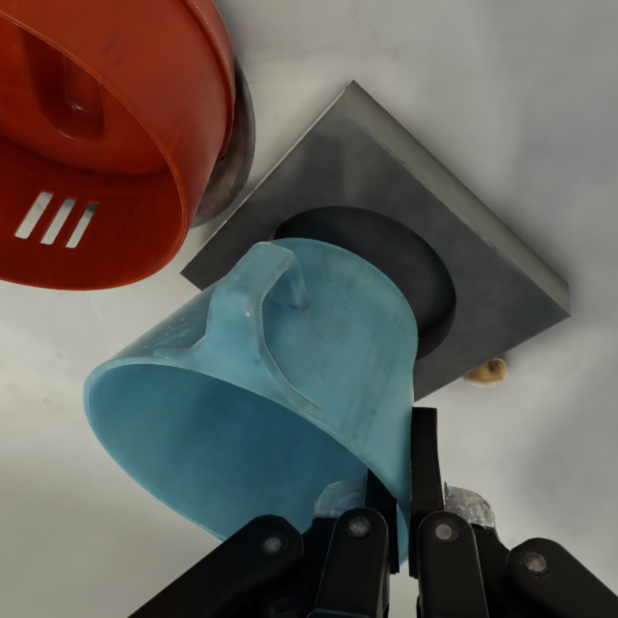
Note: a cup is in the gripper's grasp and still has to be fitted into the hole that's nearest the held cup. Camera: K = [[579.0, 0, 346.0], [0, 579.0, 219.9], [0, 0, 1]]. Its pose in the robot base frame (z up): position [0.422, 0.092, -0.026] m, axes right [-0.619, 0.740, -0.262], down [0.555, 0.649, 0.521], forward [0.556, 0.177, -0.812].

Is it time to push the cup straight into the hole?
Not yet. Tilt the cup's back end 2.2° to the right and 7.6° nearer to the camera, pivoting on its leading end. Move the cup 7.1 mm to the right and 3.7 mm nearer to the camera. Then push it straight in.

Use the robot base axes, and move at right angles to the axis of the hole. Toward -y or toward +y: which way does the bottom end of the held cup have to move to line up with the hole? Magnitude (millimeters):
5.2 mm +y

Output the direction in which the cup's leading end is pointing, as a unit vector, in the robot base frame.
[-0.14, -0.01, -0.99]

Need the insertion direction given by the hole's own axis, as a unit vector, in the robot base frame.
[0.00, 0.00, -1.00]

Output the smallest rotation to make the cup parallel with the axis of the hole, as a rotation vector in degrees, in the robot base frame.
[1, -8, 0]

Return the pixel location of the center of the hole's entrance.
(353, 293)

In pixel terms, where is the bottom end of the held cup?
(325, 309)

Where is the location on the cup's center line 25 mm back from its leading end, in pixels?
(297, 364)

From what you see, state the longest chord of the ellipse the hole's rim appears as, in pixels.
204

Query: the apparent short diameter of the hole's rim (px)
152

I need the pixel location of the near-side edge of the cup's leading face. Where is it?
(350, 247)

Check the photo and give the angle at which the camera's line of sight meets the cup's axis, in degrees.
52.1

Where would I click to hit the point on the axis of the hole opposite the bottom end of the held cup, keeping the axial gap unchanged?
(347, 310)

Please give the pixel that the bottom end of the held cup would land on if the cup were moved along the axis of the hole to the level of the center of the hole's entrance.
(332, 293)
